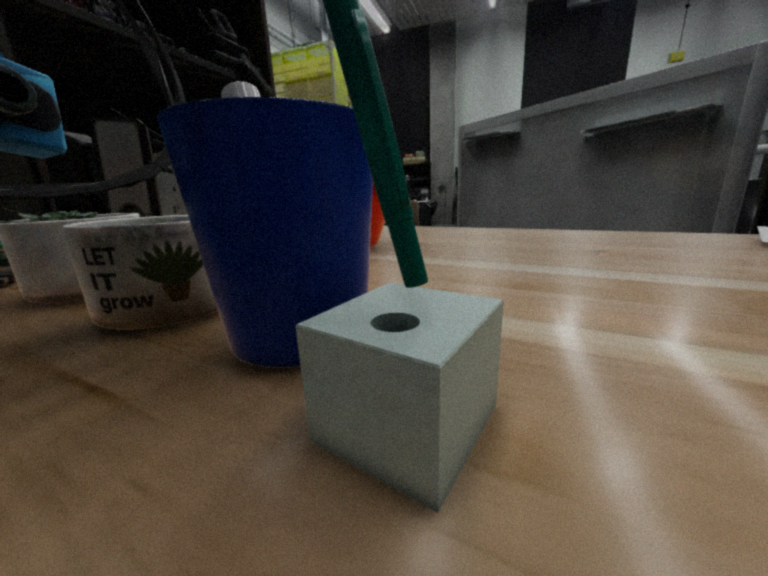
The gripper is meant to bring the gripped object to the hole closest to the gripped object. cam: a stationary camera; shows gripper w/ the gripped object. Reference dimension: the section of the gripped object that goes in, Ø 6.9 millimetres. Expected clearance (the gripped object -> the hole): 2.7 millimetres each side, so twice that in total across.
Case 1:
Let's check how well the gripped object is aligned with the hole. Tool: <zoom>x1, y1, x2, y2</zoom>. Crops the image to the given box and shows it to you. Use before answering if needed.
<zoom>280, 190, 520, 430</zoom>
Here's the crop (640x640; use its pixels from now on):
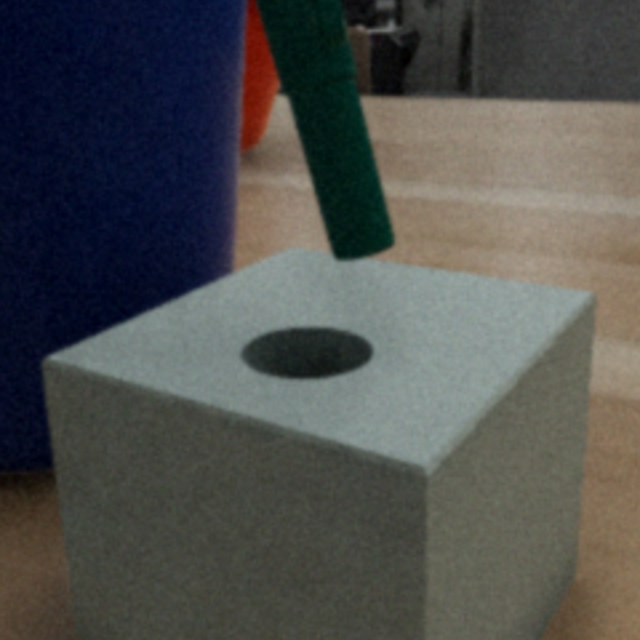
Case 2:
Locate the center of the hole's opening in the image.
(306, 351)
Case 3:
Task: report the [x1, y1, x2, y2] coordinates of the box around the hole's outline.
[241, 327, 372, 378]
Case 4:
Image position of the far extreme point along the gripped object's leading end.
(365, 249)
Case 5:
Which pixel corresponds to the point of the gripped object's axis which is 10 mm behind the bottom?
(338, 149)
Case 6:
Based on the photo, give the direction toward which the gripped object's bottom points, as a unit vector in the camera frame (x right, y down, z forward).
[0.26, 0.96, 0.12]
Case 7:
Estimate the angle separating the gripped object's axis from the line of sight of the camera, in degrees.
82
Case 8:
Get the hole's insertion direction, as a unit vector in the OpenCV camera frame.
[0.04, 0.96, 0.29]
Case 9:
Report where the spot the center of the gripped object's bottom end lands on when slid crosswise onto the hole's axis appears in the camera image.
(304, 262)
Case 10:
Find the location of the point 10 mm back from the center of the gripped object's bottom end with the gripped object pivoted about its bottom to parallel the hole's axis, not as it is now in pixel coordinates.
(364, 147)
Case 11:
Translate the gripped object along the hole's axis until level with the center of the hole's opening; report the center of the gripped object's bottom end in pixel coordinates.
(366, 341)
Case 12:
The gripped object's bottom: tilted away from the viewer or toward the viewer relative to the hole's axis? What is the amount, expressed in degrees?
9° toward
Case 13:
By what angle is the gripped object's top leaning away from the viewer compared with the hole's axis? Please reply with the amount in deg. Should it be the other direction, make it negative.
9
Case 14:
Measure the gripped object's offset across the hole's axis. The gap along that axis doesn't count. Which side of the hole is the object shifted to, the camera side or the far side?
The far side, 2.3 mm.
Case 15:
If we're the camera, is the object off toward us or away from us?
away from us
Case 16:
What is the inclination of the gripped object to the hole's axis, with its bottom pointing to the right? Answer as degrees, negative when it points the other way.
14
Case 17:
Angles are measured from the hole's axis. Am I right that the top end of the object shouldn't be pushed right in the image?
No
